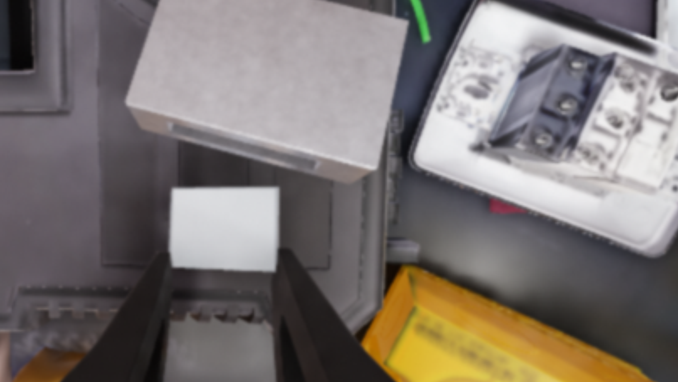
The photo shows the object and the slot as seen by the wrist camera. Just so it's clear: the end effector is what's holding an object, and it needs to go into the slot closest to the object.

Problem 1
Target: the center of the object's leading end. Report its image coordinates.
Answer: (223, 188)
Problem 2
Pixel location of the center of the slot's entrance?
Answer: (242, 146)
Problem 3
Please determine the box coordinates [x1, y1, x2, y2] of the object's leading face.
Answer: [171, 187, 278, 189]
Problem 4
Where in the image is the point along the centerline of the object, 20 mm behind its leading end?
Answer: (221, 267)
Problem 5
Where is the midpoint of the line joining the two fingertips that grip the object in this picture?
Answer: (222, 265)
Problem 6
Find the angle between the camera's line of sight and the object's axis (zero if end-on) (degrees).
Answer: 82°
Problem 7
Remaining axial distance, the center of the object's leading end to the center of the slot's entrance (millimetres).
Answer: 6 mm
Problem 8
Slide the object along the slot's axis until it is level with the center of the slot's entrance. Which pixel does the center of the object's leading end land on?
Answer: (229, 167)
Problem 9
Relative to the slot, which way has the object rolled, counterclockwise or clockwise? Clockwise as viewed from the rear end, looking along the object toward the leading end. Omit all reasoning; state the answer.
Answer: counterclockwise
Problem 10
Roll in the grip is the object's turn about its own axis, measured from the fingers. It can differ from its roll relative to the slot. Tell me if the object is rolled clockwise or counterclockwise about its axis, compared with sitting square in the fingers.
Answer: counterclockwise
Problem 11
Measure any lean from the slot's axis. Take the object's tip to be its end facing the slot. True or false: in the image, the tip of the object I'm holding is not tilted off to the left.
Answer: False
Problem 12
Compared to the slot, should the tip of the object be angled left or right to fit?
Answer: Right.
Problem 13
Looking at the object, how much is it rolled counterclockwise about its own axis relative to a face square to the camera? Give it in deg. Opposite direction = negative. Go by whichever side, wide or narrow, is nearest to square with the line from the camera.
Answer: 13
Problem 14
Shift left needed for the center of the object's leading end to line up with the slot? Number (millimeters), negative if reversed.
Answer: -2
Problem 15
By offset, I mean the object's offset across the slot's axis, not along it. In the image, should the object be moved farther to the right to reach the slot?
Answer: Yes
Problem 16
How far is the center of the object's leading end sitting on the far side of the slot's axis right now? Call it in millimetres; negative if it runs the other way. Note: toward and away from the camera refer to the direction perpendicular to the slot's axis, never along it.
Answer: 21
